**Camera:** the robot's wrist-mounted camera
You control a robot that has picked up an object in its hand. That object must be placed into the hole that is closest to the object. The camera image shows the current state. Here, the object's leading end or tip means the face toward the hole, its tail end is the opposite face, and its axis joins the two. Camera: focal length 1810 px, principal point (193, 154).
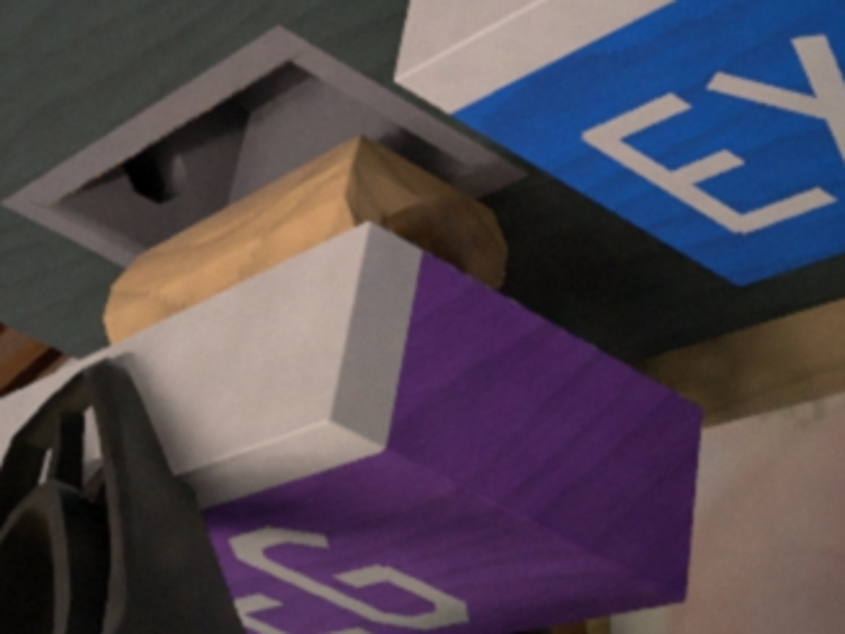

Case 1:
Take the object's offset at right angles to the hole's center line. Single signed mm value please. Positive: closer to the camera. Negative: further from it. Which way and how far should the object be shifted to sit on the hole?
1.7

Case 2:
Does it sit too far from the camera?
Yes.

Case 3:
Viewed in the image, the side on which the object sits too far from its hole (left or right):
Right

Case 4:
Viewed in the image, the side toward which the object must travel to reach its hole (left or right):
Left
